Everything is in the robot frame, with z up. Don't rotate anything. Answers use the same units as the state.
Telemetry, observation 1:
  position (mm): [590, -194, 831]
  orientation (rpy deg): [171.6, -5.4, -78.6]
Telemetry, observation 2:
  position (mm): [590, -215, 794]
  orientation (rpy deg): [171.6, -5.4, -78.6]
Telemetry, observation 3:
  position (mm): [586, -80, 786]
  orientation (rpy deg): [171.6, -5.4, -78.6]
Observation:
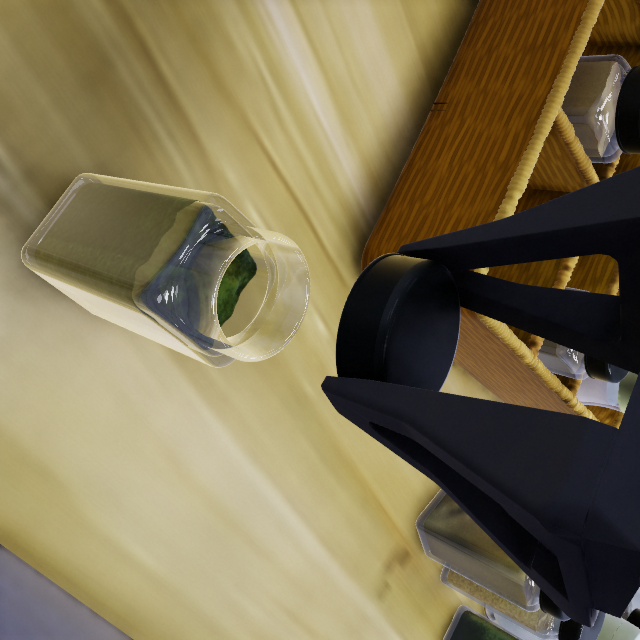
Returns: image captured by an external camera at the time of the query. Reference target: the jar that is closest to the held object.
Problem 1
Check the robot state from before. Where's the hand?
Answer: [586, -80, 786]
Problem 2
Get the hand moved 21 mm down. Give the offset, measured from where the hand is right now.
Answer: [0, 0, -21]
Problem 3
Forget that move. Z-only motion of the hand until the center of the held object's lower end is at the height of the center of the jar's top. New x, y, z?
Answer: [586, -80, 757]
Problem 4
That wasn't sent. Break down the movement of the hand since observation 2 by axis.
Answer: [-4, 135, -8]
